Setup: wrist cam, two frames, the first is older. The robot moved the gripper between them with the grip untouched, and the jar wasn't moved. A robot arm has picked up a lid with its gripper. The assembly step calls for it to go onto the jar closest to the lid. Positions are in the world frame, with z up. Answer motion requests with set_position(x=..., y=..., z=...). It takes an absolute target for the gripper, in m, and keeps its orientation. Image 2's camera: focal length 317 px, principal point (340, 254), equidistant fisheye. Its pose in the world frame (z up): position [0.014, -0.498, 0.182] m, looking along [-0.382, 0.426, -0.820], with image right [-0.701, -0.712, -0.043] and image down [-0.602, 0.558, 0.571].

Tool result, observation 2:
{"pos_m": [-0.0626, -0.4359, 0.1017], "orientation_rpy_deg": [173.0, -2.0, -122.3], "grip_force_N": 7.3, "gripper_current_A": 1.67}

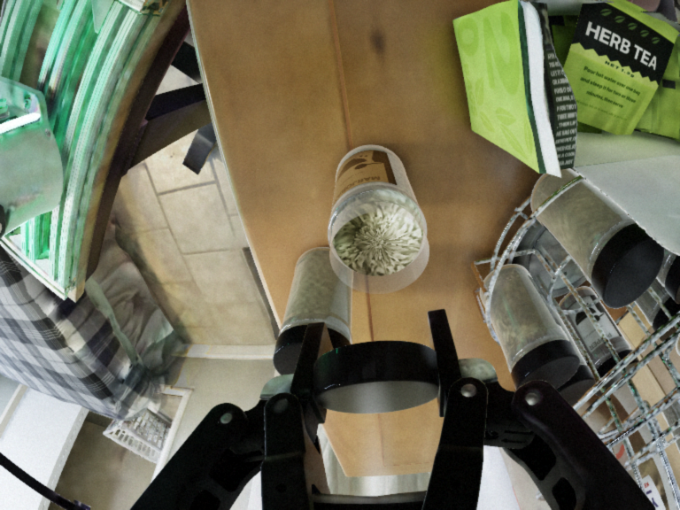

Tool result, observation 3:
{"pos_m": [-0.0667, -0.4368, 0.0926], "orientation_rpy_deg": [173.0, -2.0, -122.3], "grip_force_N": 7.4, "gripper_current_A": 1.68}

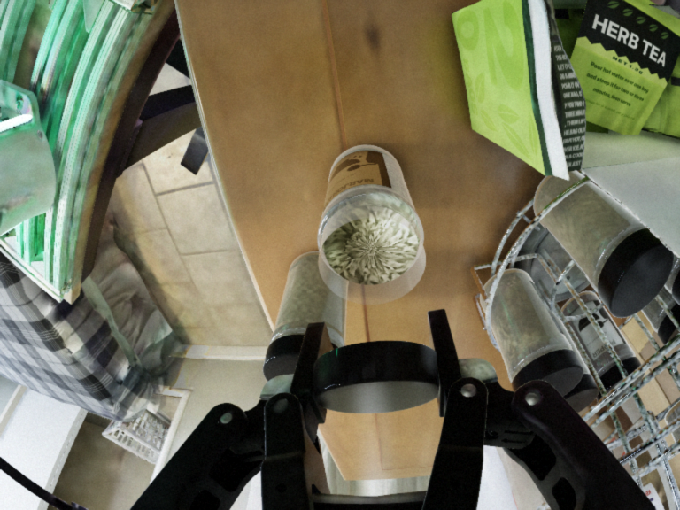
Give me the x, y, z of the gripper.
[-0.0667, -0.4368, 0.0926]
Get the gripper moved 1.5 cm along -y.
set_position(x=-0.0667, y=-0.4518, z=0.0926)
